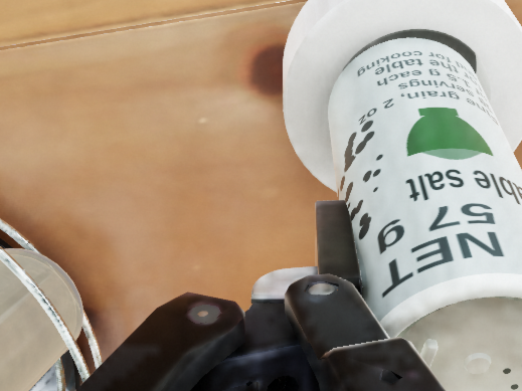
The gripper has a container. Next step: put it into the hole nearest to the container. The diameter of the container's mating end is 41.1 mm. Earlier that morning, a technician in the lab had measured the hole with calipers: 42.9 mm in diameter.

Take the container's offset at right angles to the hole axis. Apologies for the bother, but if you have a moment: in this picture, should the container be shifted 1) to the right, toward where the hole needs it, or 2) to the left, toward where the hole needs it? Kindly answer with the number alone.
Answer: 1
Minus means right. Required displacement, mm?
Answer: -2.0 mm
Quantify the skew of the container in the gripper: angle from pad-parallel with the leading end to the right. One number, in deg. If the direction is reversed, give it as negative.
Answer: -1
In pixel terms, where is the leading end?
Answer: (404, 108)
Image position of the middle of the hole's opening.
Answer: (410, 104)
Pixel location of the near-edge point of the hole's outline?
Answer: (389, 33)
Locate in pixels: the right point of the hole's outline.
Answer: (489, 80)
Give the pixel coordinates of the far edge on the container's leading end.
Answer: (422, 168)
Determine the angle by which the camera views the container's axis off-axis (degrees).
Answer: 29°
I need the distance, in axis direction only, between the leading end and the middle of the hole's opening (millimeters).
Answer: 0.9 mm
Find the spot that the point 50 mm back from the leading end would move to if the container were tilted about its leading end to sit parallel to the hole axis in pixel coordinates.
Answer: (435, 217)
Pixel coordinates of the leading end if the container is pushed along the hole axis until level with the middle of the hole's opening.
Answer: (403, 106)
